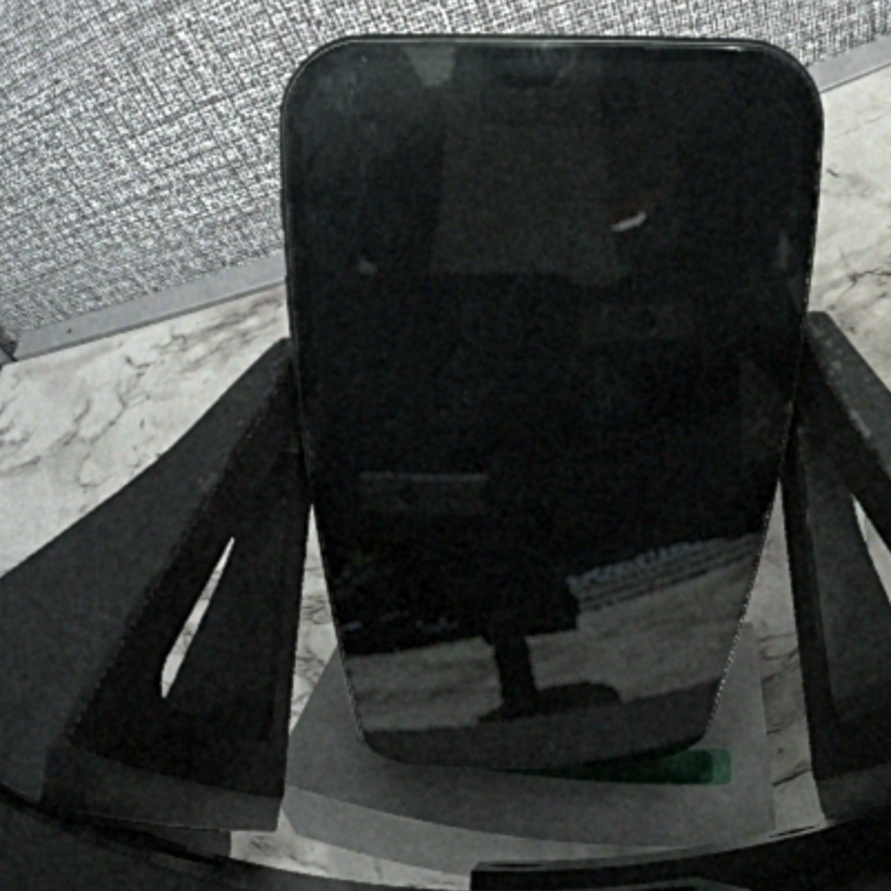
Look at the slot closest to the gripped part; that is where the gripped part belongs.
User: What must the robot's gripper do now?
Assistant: Swing the gripped part's rear end 3° towards the camera, pivoting on its leading end. Roll it 10° clockwise, as seen from its rear end. Move the gripped part 1.9 mm right. Then push it straight in.

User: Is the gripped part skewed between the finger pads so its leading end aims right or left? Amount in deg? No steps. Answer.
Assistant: 1° left

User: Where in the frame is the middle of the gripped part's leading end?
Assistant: (534, 757)

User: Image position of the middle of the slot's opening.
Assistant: (542, 759)

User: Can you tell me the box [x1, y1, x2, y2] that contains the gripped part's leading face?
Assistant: [392, 734, 675, 766]

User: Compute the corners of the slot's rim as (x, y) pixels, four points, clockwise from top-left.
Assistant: (384, 716), (711, 750), (712, 783), (372, 746)

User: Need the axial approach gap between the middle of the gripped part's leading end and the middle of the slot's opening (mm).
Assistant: 0.7

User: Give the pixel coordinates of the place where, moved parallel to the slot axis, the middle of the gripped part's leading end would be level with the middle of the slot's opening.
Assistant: (534, 758)

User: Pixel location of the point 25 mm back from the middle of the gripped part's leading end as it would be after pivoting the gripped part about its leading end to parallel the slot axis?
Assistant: (539, 703)
